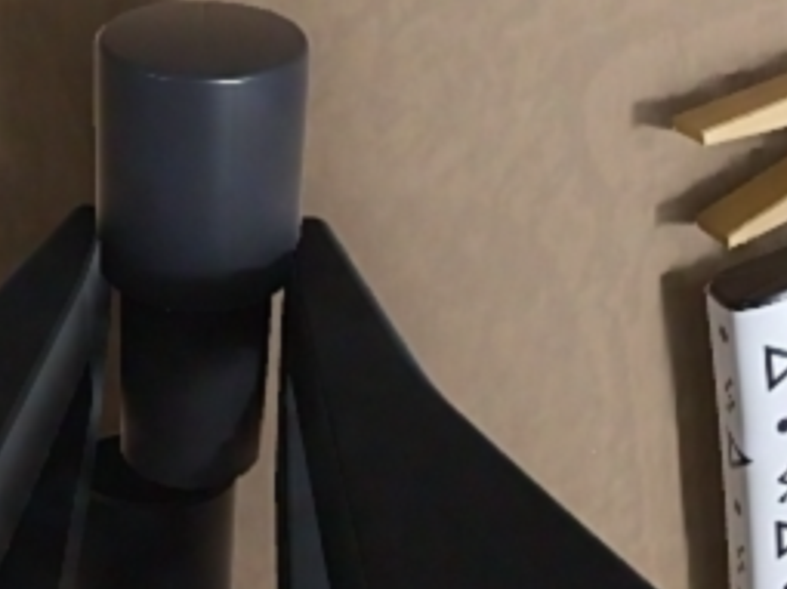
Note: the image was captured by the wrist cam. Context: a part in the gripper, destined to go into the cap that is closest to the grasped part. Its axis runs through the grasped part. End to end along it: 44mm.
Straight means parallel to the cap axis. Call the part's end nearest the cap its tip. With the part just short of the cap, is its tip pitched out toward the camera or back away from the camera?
Back away from the camera

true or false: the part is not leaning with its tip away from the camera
false

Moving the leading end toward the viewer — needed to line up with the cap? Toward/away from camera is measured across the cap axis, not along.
No

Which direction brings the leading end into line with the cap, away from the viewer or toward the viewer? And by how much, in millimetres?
3 mm away

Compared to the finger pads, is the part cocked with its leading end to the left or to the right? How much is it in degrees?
0.8 degrees right

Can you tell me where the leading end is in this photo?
[191, 443]

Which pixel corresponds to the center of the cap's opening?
[149, 465]

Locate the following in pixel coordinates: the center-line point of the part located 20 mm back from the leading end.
[196, 277]

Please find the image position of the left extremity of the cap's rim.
[71, 463]

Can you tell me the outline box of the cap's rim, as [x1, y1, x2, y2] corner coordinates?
[71, 432, 227, 503]

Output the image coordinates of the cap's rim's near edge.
[147, 503]

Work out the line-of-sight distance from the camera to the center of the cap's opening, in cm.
12.3 cm

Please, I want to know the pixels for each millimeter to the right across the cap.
10.1

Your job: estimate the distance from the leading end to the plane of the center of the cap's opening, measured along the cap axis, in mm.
4

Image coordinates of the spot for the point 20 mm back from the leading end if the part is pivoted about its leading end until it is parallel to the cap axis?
[195, 255]

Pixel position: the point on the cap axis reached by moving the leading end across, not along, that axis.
[150, 429]

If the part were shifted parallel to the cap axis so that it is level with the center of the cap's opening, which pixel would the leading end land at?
[190, 480]
